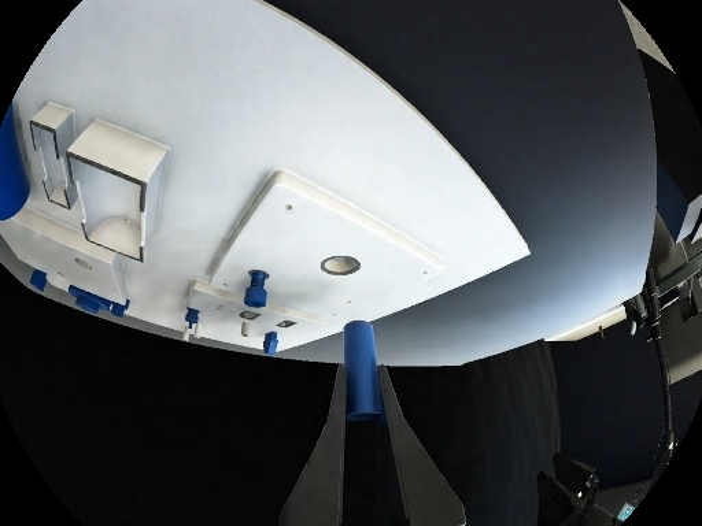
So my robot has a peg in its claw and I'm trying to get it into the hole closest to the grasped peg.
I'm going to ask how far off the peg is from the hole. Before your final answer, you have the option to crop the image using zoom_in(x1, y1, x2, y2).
zoom_in(220, 220, 490, 490)
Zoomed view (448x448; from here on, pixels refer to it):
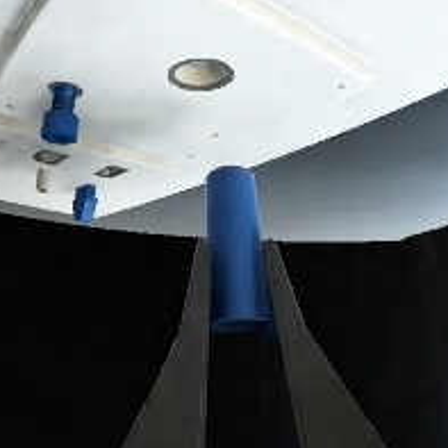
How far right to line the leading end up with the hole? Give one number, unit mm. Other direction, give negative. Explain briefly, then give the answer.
Leading end at [229, 178], hole at [200, 75]
Gap along the axis ≈ 30.8 mm
Pushed straight in, it lands at [226, 94]
Its miss has a component of 25.1 px right
Scale that way ≈ 2.95 px/mm
Offset = 25.1 / 2.95 = 8.5 mm
Answer: -8.5
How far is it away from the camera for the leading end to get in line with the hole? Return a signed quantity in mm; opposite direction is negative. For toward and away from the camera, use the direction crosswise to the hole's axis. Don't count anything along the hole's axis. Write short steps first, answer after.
Leading end at [229, 178], hole at [200, 75]
Gap along the axis ≈ 30.8 mm
Pushed straight in, it lands at [226, 94]
Its miss has a component of 19.2 px away from the camera
Scale that way ≈ 1.4 px/mm
Offset = 19.2 / 1.4 = 13.7 mm
Answer: -13.7
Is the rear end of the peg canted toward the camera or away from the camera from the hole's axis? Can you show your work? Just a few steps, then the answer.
If it were straight, the peg would be seen about 74° from end-on
It's seen about 56° from end-on
Its rear end leans 74 - 56 = 18° toward the camera, so its leading end points away from the camera
Answer: Toward
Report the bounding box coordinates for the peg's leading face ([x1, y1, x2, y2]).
[205, 164, 254, 191]
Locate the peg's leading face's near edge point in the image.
[229, 164]
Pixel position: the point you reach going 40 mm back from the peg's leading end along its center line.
[236, 295]
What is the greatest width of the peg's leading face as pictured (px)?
50 px
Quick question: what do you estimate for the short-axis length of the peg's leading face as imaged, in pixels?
27 px
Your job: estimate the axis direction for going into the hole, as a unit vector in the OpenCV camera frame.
[-0.03, -0.86, 0.50]
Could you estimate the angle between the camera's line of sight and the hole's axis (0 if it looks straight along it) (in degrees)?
60 deg
